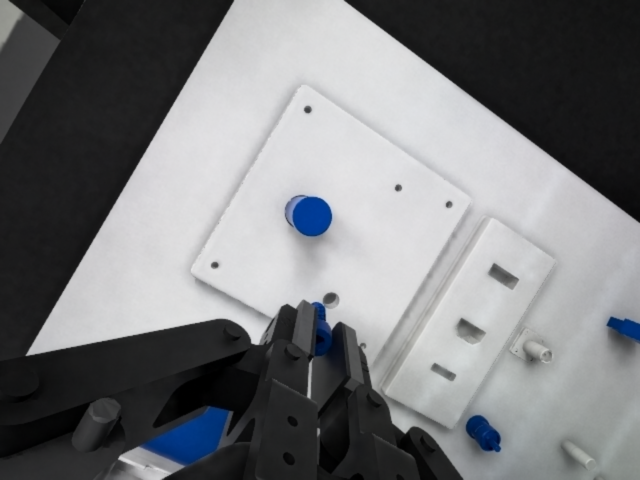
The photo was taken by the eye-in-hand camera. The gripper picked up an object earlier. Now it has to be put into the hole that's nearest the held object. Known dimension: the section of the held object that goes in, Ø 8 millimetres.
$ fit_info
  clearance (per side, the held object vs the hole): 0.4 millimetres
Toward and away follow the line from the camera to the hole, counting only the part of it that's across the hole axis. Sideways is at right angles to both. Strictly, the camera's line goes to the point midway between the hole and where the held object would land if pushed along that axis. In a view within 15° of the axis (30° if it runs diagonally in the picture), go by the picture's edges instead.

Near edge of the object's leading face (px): [312, 302]
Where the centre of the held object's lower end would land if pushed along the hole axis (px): [310, 295]
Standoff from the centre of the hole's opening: 24.9 mm
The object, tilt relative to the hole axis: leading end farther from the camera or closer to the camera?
Closer
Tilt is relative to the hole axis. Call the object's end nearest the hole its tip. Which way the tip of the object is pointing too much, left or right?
It points too much to the right.
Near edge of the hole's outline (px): [327, 293]
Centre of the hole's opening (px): [331, 300]
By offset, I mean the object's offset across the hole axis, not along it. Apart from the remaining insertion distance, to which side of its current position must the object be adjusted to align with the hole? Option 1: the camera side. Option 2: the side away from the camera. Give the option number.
2
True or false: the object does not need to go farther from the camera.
False
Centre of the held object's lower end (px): [316, 309]
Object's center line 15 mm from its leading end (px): [316, 325]
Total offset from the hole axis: 11.8 mm
